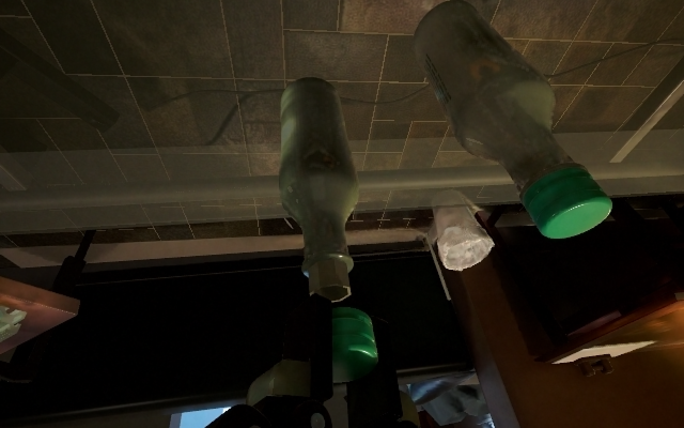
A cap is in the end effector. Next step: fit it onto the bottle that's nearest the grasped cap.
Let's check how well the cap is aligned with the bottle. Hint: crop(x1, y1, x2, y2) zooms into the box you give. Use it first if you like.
crop(230, 218, 440, 428)
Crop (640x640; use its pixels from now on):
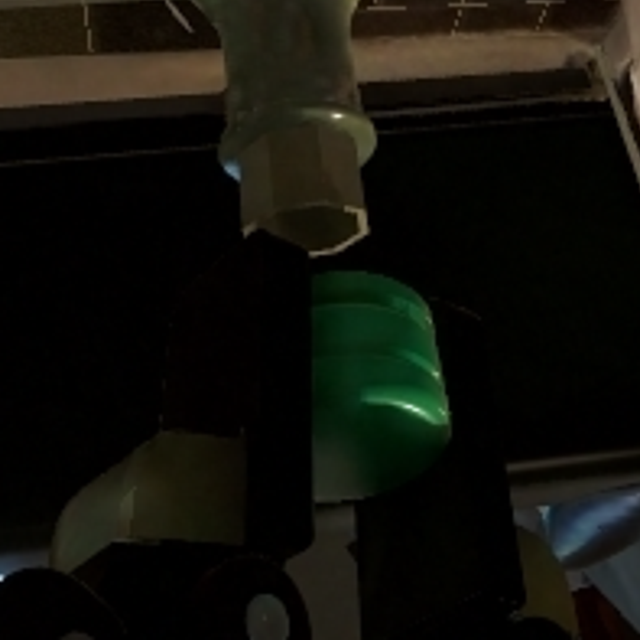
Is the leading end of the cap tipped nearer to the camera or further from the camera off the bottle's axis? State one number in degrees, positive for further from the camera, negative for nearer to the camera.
14
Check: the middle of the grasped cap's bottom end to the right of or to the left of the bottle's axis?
Right
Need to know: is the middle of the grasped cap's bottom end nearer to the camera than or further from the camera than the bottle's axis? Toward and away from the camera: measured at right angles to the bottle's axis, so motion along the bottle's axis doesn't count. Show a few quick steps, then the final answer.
Leading end at (335, 330), bottle at (306, 231)
Gap along the axis ≈ 21.4 mm
Pushed straight on, it lands at (318, 184)
Its miss has a component of 44.5 px nearer to the camera
Scale that way ≈ 2.96 px/mm
Offset = 44.5 / 2.96 = 15.0 mm
Final answer: Nearer
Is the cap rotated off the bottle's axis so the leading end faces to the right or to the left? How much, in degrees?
Right, 1°
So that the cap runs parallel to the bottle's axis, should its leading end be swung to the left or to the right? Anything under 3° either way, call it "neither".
neither
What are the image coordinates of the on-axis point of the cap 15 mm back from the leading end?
(346, 439)
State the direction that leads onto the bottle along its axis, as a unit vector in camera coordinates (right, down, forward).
[-0.12, -0.77, 0.62]
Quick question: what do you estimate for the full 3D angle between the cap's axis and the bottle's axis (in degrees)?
14°
